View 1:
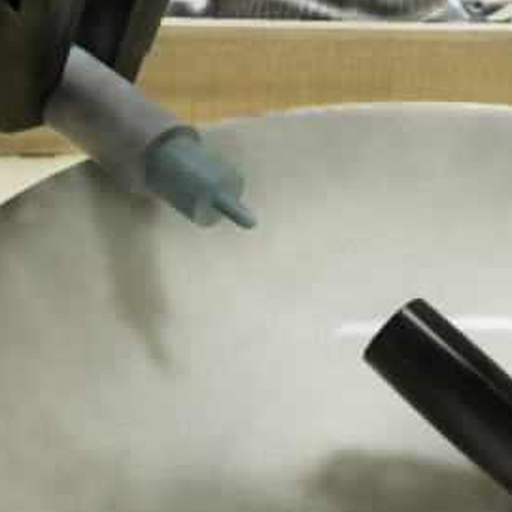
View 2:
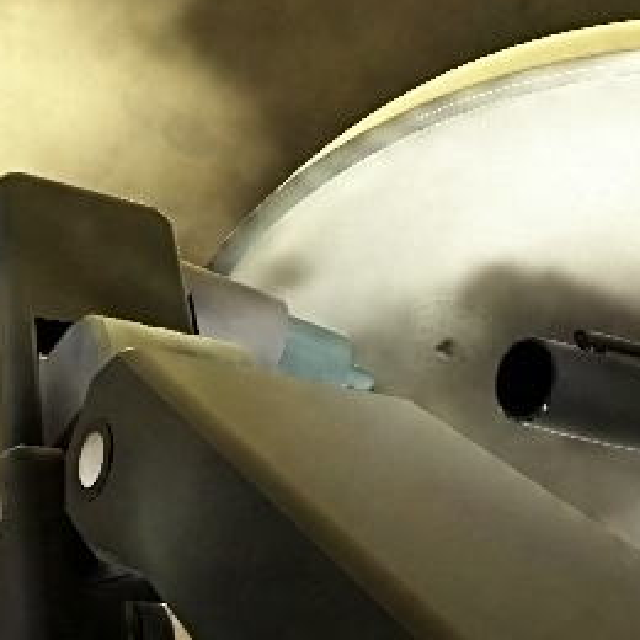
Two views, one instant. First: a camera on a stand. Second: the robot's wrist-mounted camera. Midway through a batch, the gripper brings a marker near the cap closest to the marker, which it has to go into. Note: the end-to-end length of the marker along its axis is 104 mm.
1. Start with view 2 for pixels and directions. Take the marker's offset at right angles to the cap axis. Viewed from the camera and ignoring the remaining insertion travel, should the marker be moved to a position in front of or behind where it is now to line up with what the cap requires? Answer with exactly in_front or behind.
in_front
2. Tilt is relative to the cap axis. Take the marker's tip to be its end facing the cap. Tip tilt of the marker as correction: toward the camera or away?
As correction, the tip should be tilted 5.9° away from the camera.
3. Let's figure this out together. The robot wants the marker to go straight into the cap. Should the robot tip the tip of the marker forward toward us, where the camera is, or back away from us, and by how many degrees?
Back away from us, 5.9 degrees.
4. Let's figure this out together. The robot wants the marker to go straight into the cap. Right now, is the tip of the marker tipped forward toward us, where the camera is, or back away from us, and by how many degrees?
Forward toward us, 5.9 degrees.
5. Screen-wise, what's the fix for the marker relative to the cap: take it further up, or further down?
Take it further up on the screen.
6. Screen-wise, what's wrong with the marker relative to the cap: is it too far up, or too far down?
It's too far down on the screen.
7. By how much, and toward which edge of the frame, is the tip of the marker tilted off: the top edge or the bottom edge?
5.4° toward the bottom edge
